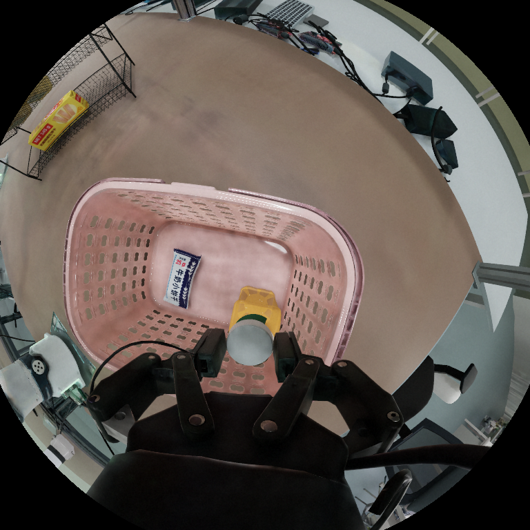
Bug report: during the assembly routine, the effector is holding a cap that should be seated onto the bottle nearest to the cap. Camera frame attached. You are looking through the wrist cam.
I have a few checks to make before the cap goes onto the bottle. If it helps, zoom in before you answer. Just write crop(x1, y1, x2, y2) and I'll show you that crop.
crop(200, 280, 300, 380)
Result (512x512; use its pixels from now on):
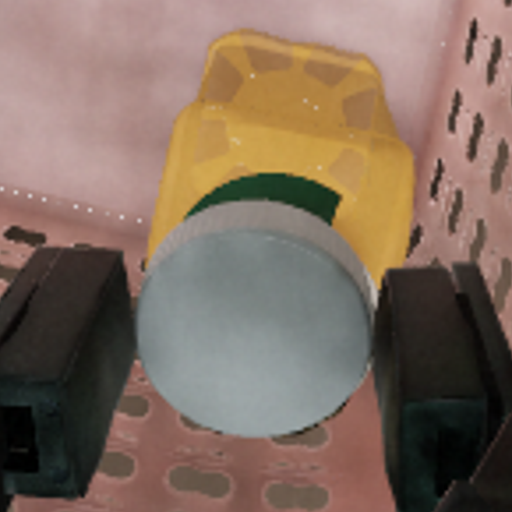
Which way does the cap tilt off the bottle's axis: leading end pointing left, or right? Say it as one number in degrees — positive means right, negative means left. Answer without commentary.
1
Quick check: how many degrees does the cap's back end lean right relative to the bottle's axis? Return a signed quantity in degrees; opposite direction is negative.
-1
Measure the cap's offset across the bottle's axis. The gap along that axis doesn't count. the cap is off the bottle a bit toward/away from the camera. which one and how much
toward, 12.2 mm
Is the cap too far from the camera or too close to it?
Too close to the camera, by 12.2 mm.
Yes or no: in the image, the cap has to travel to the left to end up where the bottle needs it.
No
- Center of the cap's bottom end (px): (256, 307)
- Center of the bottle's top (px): (268, 361)
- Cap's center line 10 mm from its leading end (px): (252, 332)
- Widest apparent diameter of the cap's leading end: 231 px
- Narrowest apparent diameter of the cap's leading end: 204 px
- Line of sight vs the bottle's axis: 29 degrees
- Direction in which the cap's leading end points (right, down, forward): [-0.02, -0.05, 1.00]
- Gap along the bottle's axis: 3.2 mm
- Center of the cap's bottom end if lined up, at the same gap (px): (268, 370)
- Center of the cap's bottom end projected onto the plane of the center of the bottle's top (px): (256, 299)
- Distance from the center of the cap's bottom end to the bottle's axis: 12.5 mm
